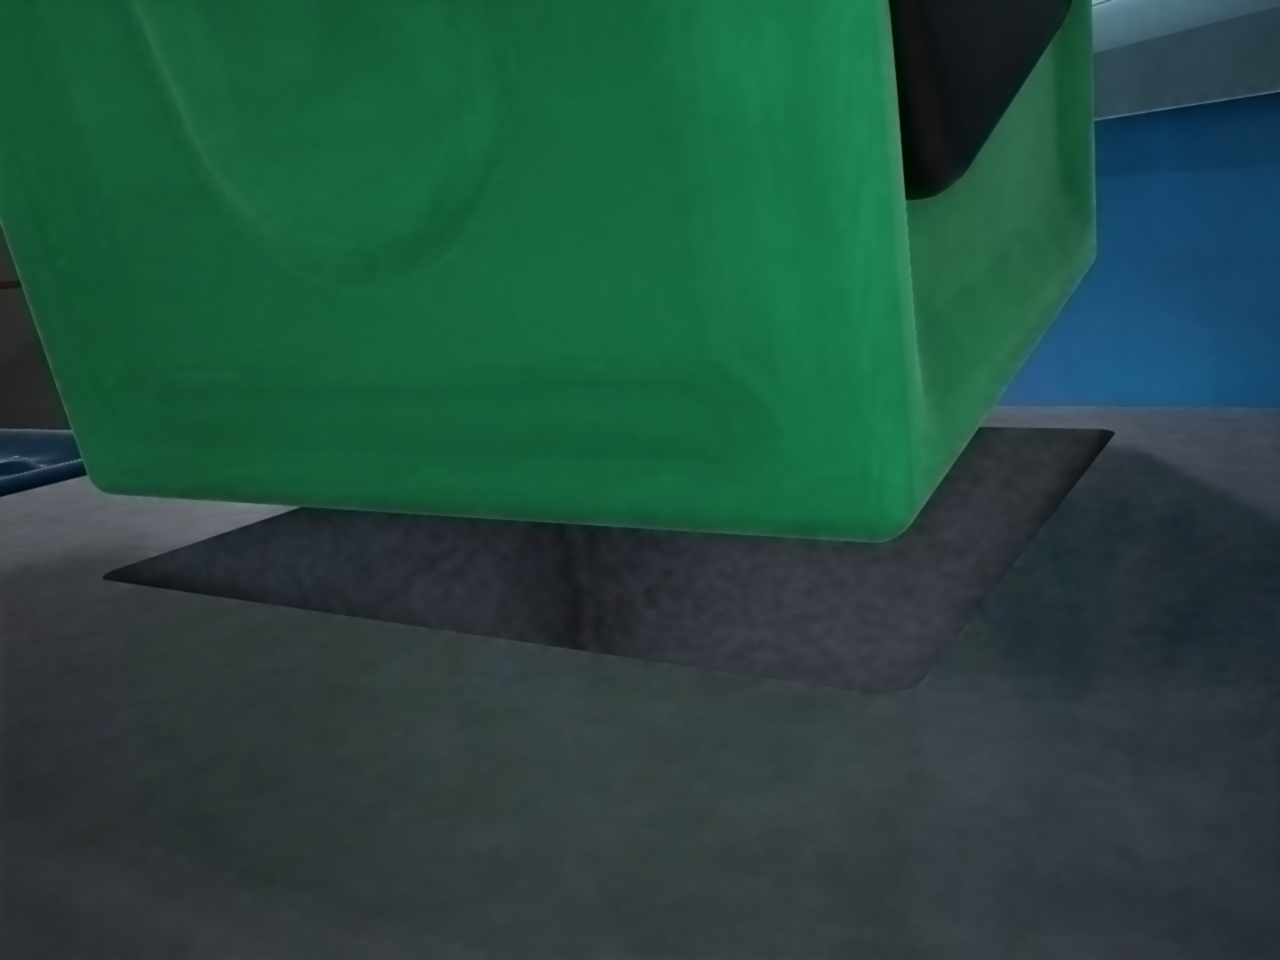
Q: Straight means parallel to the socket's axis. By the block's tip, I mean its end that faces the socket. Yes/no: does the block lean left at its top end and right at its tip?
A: yes
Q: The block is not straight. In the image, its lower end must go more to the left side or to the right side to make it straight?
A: left
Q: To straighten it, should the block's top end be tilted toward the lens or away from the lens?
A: Away from the lens, 7 degrees.
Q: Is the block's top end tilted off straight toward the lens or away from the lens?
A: Toward the lens, 7 degrees.
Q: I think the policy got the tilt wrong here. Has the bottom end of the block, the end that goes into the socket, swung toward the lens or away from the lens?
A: away
